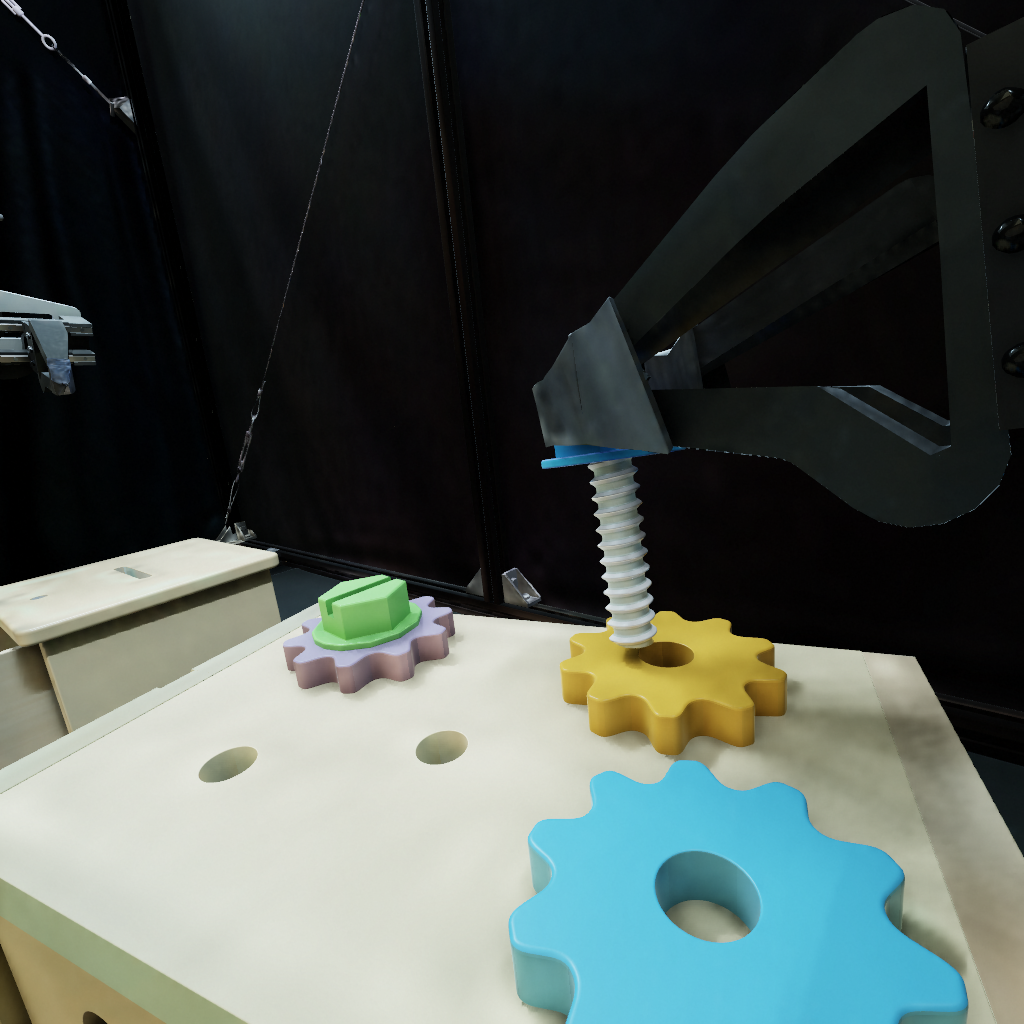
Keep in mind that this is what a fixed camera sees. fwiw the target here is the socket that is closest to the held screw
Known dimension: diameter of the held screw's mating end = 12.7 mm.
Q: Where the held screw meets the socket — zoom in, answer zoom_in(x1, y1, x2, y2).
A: zoom_in(460, 430, 750, 720)
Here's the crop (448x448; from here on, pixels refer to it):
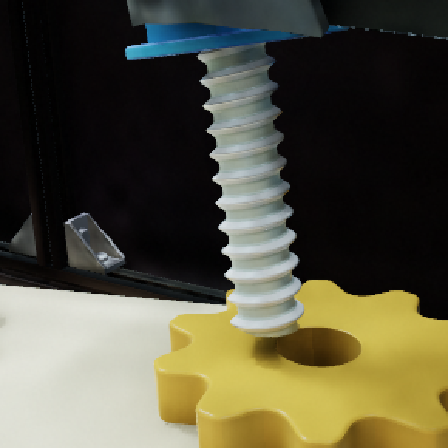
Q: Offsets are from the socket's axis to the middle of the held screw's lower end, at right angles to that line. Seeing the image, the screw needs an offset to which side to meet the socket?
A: The right
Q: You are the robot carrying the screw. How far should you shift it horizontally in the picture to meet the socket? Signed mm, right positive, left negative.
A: +8.3 mm
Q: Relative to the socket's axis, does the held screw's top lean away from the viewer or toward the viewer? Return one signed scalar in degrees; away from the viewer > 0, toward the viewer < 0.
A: 7
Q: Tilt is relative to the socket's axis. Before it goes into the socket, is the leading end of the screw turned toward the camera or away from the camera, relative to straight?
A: toward
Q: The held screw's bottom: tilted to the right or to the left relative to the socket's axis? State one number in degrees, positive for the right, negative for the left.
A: 4
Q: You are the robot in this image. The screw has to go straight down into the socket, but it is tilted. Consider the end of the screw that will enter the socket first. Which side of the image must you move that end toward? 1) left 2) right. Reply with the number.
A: 1
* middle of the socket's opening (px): (318, 345)
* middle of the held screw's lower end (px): (264, 328)
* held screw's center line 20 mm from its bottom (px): (250, 208)
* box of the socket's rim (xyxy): [275, 326, 361, 366]
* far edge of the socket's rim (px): (315, 326)
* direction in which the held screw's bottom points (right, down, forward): [0.14, 0.99, 0.09]
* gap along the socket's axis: 3.7 mm
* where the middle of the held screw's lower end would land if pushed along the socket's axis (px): (266, 348)
